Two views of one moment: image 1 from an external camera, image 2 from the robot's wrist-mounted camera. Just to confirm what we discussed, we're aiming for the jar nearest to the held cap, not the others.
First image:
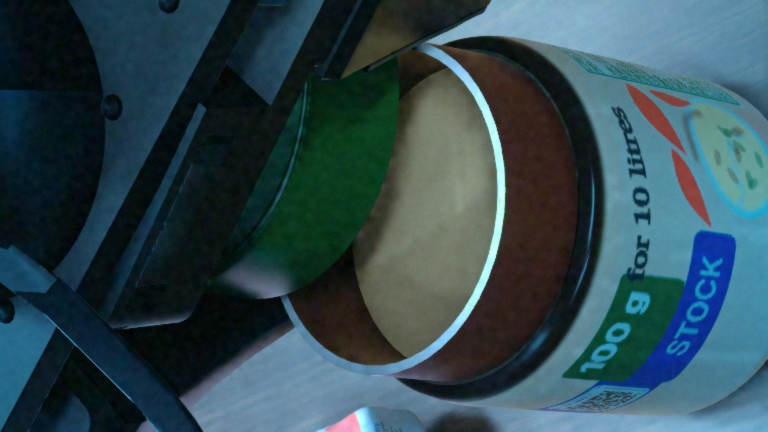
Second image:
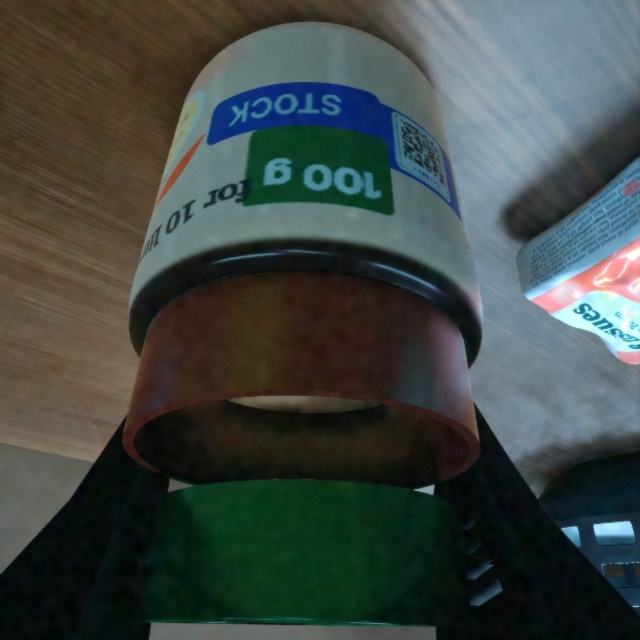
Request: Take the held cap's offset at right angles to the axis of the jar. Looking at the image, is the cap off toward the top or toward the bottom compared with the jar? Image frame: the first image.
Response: It's off toward the top of the image.

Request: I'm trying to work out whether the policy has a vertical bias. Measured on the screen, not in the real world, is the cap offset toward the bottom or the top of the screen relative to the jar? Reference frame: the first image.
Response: Top

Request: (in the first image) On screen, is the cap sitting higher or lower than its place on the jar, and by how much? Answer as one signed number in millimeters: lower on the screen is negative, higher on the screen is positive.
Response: +13 mm

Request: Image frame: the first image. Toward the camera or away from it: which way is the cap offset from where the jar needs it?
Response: Away

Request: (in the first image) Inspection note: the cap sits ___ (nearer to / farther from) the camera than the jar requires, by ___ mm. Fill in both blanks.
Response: Farther from, 29 mm
